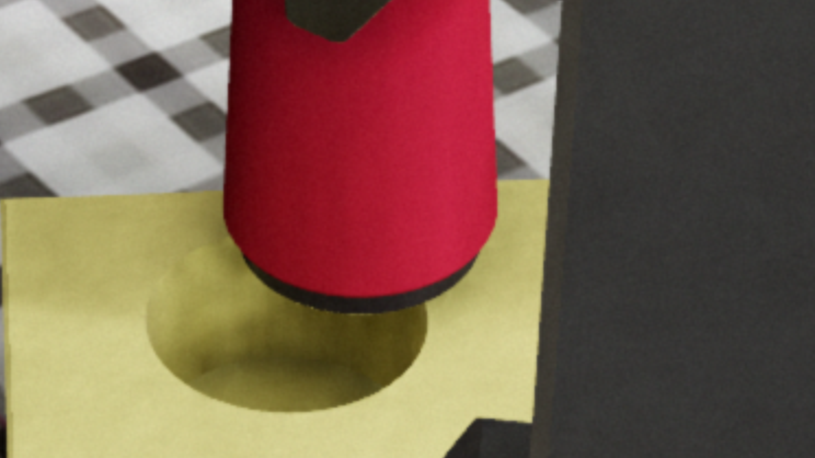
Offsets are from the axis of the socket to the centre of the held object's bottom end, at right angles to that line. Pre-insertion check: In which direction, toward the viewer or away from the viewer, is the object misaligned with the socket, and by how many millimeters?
Away from the viewer, 20.0 mm
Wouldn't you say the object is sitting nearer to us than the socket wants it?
No
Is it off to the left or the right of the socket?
right
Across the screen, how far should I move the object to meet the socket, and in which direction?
13.0 mm to the left
